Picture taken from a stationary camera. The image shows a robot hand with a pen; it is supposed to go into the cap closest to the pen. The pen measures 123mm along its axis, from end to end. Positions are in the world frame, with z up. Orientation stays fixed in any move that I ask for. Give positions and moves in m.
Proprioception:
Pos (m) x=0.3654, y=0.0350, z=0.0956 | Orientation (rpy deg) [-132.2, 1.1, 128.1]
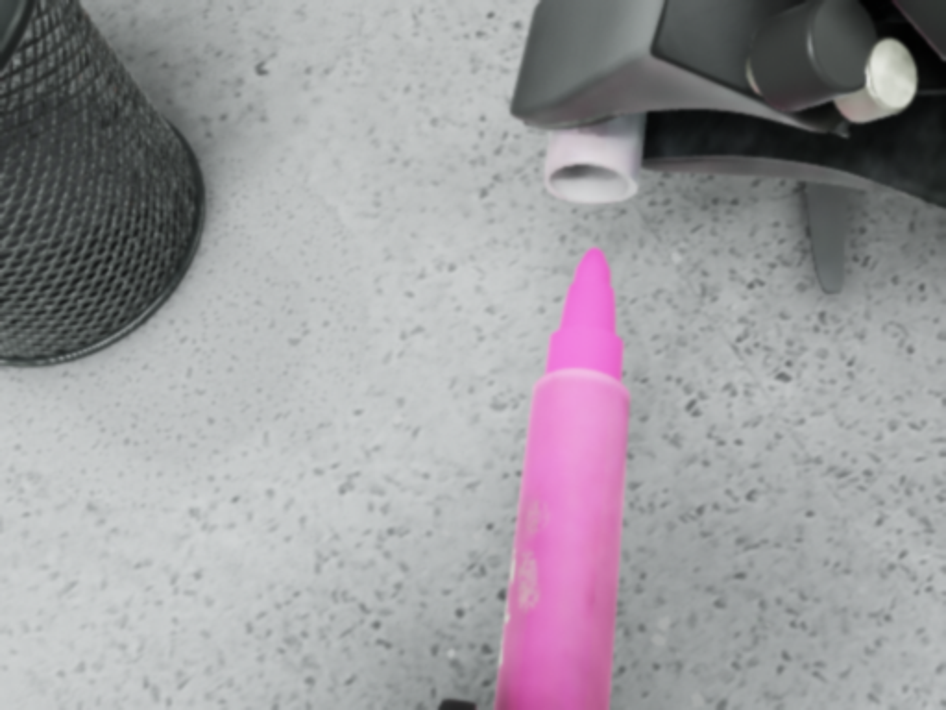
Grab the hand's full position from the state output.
x=0.3654, y=0.0350, z=0.0956
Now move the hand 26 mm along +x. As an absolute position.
x=0.3914, y=0.0350, z=0.0956
